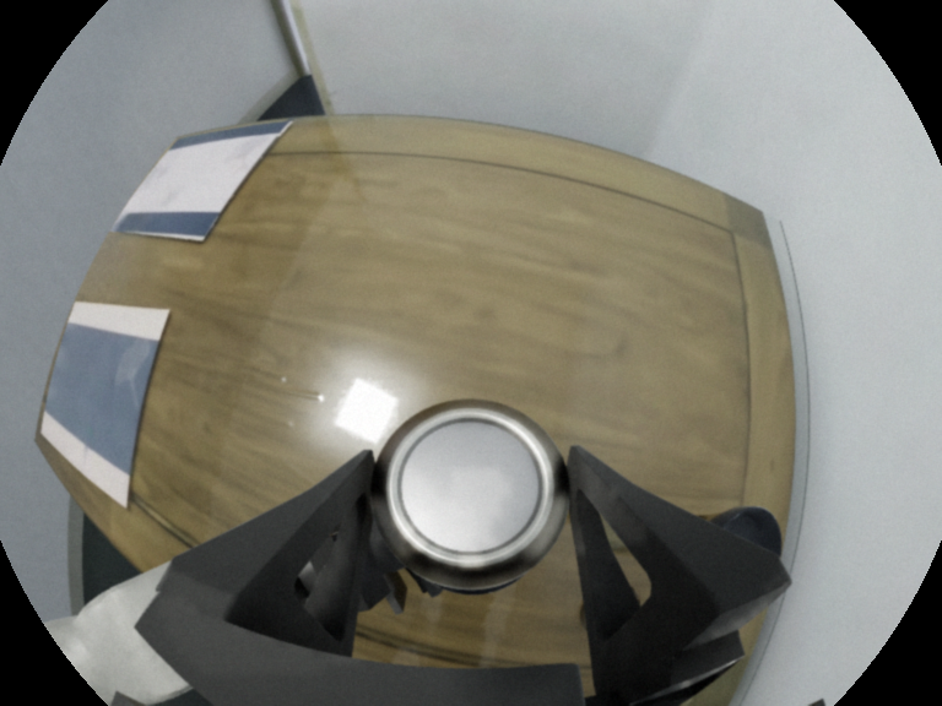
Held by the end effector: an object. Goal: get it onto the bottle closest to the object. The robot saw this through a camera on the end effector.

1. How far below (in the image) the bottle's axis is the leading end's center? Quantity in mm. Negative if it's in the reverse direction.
-16
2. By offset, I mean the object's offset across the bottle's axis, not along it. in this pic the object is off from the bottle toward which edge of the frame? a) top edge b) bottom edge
a
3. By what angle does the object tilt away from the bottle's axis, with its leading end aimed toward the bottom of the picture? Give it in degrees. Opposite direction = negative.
17
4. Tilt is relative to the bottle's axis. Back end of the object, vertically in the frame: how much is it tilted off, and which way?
17°, up
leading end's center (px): [470, 492]
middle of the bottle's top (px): [472, 527]
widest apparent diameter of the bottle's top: 149 px
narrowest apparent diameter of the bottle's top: 139 px
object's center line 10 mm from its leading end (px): [470, 485]
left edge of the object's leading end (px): [374, 488]
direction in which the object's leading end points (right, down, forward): [0.00, 0.58, 0.82]
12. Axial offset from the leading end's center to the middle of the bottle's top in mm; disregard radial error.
Can't tell exactly from nearly end-on: about 21 to 36 mm. A look from the side would settle it.
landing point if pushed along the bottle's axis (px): [471, 488]
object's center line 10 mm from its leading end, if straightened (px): [469, 494]
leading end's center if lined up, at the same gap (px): [471, 540]
